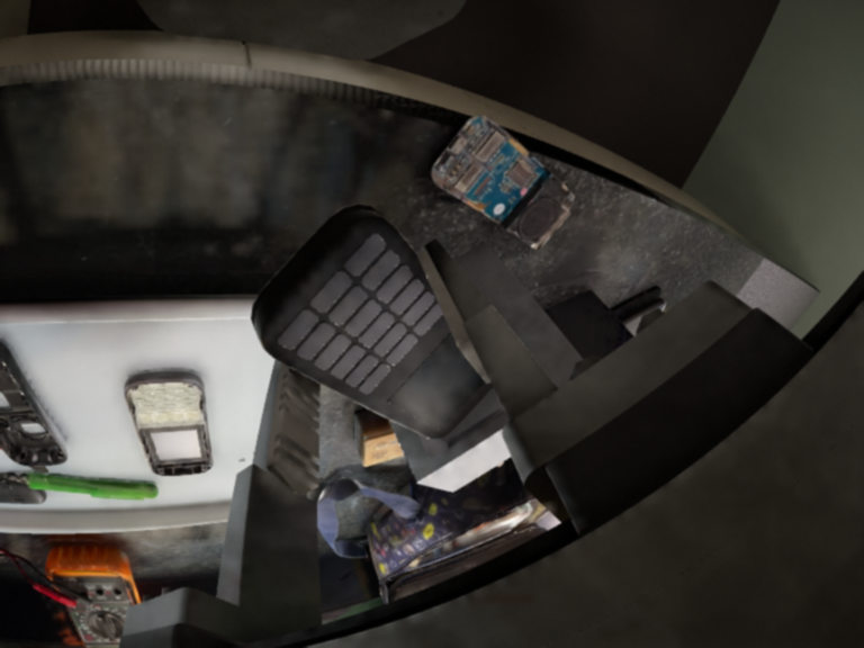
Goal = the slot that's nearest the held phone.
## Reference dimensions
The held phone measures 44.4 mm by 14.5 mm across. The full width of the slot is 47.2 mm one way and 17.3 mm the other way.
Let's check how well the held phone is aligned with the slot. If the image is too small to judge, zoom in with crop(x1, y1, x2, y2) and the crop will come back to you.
crop(190, 220, 580, 610)
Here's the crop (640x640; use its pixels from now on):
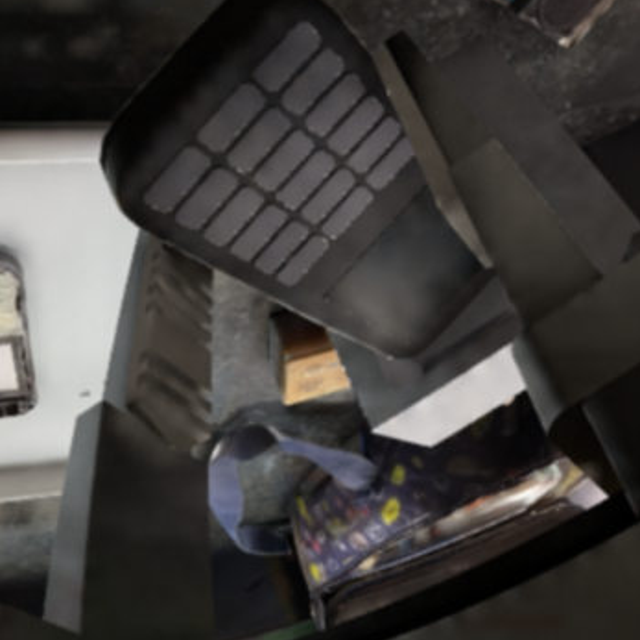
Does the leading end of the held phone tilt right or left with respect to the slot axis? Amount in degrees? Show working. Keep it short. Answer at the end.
Leading end at x=452, y=291
50 mm back along its center line: x=360, y=219
If it were straight, that would be at x=363, y=217
The difference has a component of 3.1 px left
At about 4.54 px/mm, that's 3.1 / 4.54 = 0.7 mm
Its rear end leans asin(0.7 / 50) = 1° that way, so its leading end points right
Final answer: right, 1°
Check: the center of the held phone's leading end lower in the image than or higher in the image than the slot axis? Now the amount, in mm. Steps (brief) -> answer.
Leading end at x=452, y=291, slot at x=453, y=320
Gap along the axis ≈ 2.7 mm
Pushed straight in, it lands at x=455, y=294
Its miss has a component of 25.3 px up in the image
Scale that way ≈ 3.62 px/mm
Offset = 25.3 / 3.62 = 7.0 mm
Final answer: higher, 7.0 mm
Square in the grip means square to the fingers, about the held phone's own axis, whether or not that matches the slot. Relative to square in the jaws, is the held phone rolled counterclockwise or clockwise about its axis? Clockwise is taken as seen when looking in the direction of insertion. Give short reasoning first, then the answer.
Across its leading end, its midline runs from x=406, y=339 to x=497, y=243
Square in the fingers, that would run from x=398, y=325 to x=508, y=256
So it's rolled about 16° counterclockwise
Final answer: counterclockwise
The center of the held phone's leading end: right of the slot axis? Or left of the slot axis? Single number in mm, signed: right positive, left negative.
1.0
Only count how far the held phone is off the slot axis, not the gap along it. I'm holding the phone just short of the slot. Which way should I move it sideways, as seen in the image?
Left.
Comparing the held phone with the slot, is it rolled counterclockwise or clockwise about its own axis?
counterclockwise
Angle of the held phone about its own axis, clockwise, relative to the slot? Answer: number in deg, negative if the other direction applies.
-13
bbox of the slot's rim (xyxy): [367, 244, 544, 393]
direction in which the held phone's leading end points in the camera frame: [0.43, 0.44, 0.79]
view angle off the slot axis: 26°
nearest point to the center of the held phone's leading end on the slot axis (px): x=449, y=318
